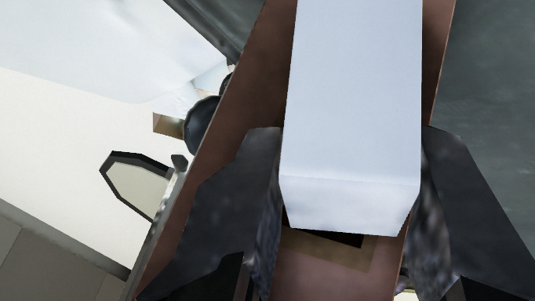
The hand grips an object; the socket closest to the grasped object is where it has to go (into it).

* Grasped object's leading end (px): (348, 145)
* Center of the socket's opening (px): (331, 151)
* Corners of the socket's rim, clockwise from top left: (305, 70), (400, 95), (362, 249), (252, 216)
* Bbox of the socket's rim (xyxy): [252, 70, 400, 249]
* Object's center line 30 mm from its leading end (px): (353, 89)
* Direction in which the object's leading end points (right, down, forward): [0.05, 0.43, 0.90]
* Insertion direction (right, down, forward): [-0.02, 0.57, 0.82]
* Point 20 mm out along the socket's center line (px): (338, 105)
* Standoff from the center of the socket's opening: 0.68 cm
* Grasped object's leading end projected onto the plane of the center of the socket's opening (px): (345, 160)
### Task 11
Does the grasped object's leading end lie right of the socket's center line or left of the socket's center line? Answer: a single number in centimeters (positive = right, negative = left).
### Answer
0.36
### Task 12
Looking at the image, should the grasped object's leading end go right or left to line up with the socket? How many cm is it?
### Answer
Left, 0.36 cm
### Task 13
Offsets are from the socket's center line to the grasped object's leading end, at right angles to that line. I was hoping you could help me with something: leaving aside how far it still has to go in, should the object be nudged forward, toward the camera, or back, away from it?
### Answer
back
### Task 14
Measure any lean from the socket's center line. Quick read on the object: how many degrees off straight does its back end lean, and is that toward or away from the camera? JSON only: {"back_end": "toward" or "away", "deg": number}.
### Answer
{"back_end": "toward", "deg": 10}
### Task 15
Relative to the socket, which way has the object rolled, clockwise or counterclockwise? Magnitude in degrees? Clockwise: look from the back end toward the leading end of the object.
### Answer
Counterclockwise, 11°
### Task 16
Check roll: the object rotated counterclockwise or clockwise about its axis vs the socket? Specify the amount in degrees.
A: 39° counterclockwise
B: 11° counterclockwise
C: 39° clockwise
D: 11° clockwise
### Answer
B
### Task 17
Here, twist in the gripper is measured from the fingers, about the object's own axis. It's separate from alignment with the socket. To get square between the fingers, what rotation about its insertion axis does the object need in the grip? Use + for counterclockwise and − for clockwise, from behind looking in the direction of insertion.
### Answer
3°
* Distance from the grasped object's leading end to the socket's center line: 0.38 cm
